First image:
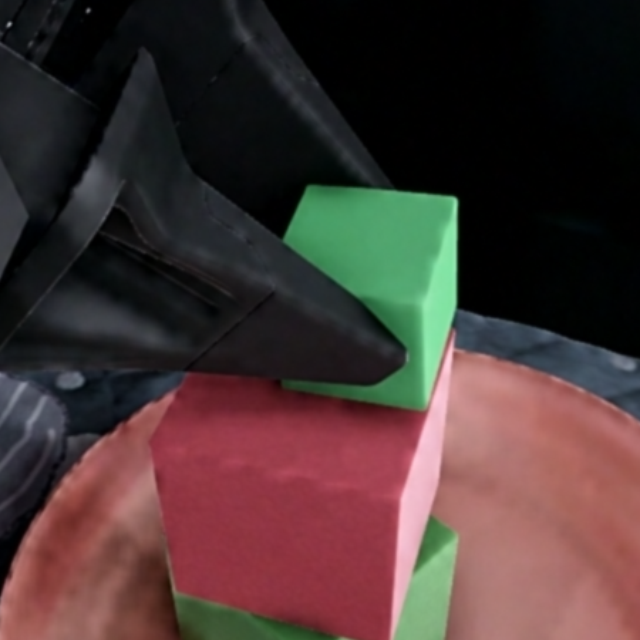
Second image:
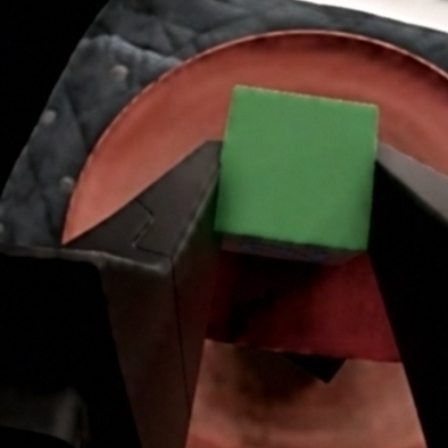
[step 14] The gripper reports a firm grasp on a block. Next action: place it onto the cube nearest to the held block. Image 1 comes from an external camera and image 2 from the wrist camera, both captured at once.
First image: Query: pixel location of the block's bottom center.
(370, 347)

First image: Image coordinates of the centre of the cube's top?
(308, 380)

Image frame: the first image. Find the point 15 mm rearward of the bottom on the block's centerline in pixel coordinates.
(366, 293)

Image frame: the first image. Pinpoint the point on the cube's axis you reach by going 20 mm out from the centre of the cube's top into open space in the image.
(306, 303)

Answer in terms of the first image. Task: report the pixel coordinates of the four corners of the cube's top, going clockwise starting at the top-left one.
(235, 287), (456, 326), (401, 499), (145, 441)

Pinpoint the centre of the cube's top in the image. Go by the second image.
(313, 251)

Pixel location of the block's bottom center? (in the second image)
(286, 199)

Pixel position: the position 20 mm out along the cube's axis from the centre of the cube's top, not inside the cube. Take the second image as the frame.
(314, 232)

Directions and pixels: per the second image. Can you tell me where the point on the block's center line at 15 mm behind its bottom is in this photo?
(291, 183)

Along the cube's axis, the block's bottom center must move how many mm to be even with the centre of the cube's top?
5.1 mm

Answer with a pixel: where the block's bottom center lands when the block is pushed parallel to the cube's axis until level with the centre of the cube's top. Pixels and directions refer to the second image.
(287, 205)

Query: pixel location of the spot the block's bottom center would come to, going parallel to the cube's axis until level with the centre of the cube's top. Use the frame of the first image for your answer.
(369, 365)

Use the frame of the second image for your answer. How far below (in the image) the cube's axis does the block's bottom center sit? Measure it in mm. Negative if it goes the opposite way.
-11.8

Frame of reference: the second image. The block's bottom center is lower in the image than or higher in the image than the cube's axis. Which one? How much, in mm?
11.8 mm higher

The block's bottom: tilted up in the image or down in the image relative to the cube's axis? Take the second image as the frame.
Up

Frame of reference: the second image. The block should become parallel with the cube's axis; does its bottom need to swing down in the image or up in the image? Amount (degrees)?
4 degrees down

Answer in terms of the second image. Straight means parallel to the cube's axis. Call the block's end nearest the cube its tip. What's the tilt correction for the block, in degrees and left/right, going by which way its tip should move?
7° right

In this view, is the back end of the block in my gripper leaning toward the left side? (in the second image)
No

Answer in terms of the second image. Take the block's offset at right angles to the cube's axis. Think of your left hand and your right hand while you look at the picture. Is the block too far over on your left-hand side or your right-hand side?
It's too far over on the left-hand side.

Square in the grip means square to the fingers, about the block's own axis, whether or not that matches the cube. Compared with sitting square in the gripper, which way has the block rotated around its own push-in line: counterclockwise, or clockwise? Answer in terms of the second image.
It has rotated clockwise, by 9 degrees.

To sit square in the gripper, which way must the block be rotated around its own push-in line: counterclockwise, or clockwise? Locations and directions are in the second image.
It must be rotated counterclockwise, by 9 degrees.
